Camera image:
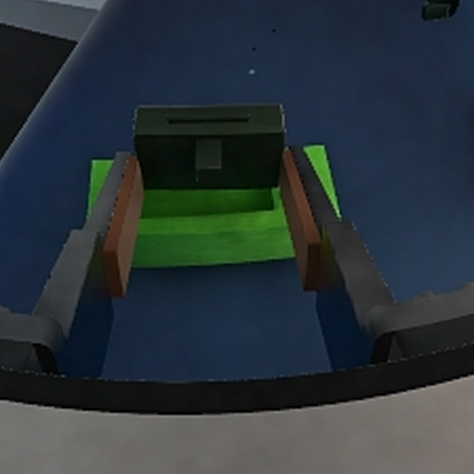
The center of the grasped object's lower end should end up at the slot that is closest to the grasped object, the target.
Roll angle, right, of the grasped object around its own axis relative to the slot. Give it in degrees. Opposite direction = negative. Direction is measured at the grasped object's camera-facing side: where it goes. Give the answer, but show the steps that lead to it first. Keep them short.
Across its leading end, its midline runs from (144, 172) to (278, 170)
Matched to the slot, that would run from (144, 176) to (277, 167)
So it's rolled about 3° left
Answer: -3

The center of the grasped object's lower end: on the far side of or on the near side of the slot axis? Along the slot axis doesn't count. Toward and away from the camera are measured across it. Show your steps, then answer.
Leading end at (211, 172), slot at (205, 192)
Gap along the axis ≈ 8.8 mm
Pushed straight in, it lands at (211, 186)
Its miss has a component of 5.3 px to the far side
Scale that way ≈ 2.6 px/mm
Offset = 5.3 / 2.6 = 2.0 mm
Answer: far side

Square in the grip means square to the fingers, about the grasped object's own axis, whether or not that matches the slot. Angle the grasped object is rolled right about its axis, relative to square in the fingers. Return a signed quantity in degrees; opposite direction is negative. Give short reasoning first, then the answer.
Across its leading end, its midline runs from (144, 172) to (278, 170)
Square in the fingers, that would run from (144, 174) to (278, 169)
So it's rolled about 2° left
Answer: -2

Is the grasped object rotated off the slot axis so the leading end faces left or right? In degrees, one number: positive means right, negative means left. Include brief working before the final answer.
Leading end at (211, 172)
30 mm back along its center line: (208, 116)
If it were straight, that would be at (208, 117)
The difference has a component of 0.5 px right
At about 3.68 px/mm, that's 0.5 / 3.68 = 0.1 mm
Its rear end leans asin(0.1 / 30) = 0° that way
Answer: 0

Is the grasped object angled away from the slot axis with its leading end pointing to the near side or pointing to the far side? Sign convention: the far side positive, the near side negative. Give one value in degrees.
0
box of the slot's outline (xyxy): [133, 164, 279, 218]
